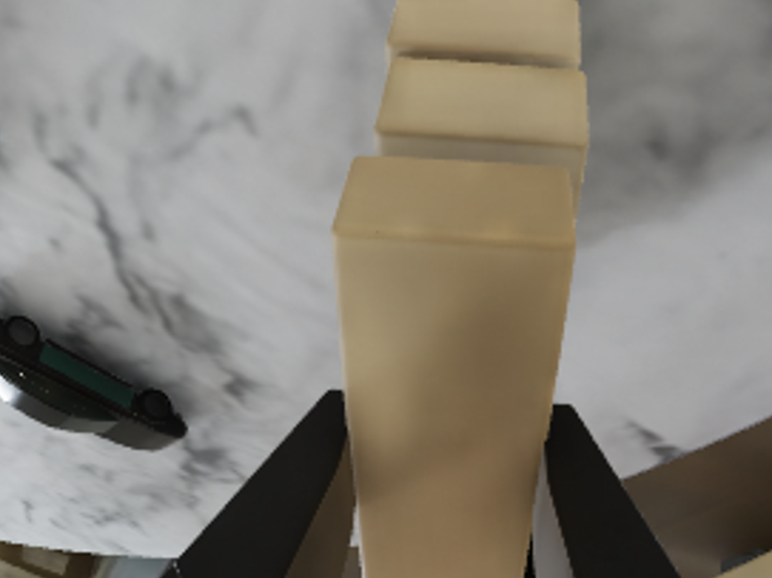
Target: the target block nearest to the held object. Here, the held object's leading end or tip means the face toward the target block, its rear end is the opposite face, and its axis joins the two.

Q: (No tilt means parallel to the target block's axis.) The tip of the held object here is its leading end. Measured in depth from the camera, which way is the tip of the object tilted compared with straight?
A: Away from the camera

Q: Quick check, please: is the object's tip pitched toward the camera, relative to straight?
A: No

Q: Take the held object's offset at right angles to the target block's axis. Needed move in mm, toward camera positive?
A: -2.8 mm

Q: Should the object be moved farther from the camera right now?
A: Yes

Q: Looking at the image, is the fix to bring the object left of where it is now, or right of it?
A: The fix is to bring it right.

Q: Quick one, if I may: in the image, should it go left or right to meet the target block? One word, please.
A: right

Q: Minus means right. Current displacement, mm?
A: 1.9 mm
